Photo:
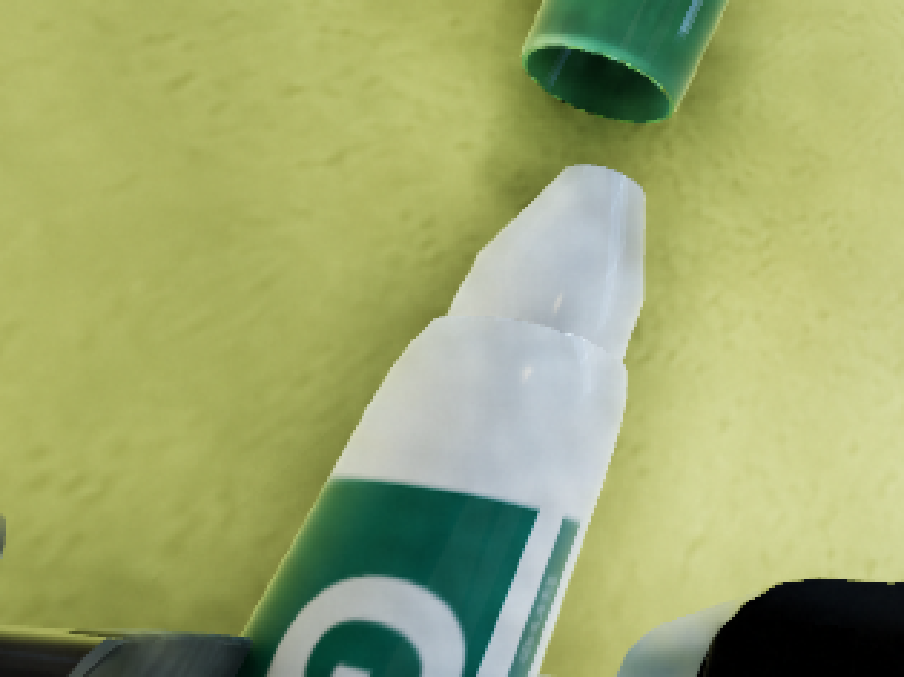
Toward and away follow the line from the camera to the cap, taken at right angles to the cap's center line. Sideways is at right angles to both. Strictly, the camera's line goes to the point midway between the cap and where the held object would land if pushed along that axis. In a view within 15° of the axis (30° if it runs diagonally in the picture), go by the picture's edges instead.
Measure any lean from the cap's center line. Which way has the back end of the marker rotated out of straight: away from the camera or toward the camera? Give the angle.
Toward the camera, 10°

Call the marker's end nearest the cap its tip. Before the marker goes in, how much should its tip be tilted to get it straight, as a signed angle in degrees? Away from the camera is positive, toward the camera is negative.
-10°

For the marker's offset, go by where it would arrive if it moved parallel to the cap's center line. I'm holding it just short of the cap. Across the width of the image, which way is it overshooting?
To the right.

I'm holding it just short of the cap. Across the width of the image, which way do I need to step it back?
To the left.

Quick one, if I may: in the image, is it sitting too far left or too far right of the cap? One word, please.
right
